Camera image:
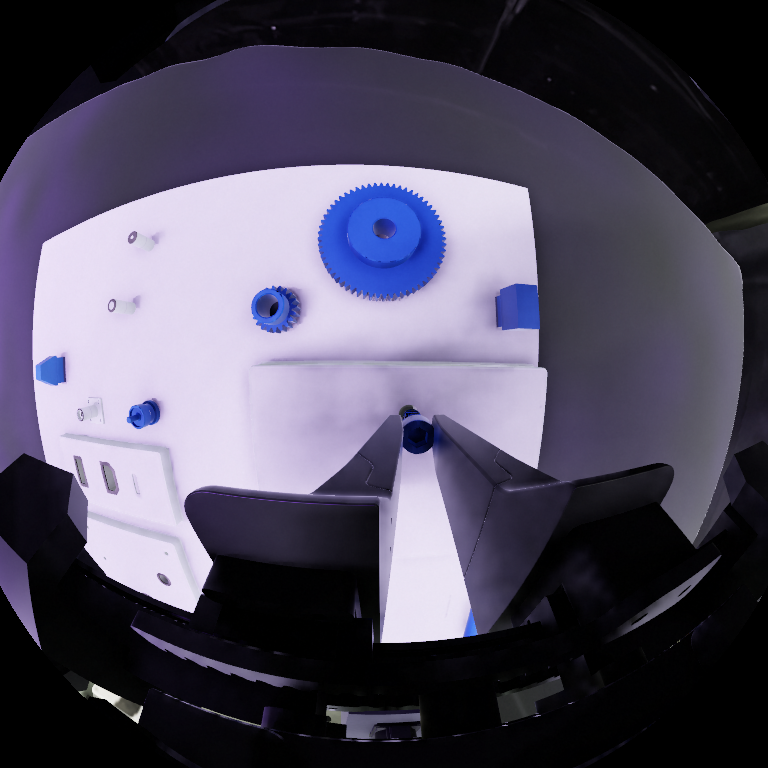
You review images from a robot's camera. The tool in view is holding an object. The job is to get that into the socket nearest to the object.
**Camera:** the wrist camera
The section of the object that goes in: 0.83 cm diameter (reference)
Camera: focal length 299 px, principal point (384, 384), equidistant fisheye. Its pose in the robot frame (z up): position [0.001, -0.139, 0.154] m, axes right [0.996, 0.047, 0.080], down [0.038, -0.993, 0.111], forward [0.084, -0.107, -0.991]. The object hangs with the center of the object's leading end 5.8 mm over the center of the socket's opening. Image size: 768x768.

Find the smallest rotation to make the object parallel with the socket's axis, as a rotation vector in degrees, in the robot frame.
[-2, 6, 0]
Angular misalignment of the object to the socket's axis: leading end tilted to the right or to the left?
right
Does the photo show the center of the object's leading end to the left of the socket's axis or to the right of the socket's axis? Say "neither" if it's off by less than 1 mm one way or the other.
neither
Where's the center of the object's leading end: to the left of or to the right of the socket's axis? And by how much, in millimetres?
0.4 mm right
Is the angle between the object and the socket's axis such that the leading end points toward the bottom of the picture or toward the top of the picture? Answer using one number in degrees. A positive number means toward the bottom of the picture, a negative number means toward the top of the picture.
-2
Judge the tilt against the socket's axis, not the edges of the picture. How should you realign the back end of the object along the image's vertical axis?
Tilt it up
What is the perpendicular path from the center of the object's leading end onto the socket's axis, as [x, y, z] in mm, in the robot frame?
[-0.4, 0.1, 0.0]
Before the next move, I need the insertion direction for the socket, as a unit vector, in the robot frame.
[0.00, 0.00, -1.00]
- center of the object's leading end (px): (411, 417)
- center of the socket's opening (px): (408, 414)
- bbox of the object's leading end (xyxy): [402, 408, 420, 426]
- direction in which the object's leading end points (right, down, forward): [0.02, -0.14, 0.99]
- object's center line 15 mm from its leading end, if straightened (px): (418, 426)
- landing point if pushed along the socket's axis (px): (409, 414)
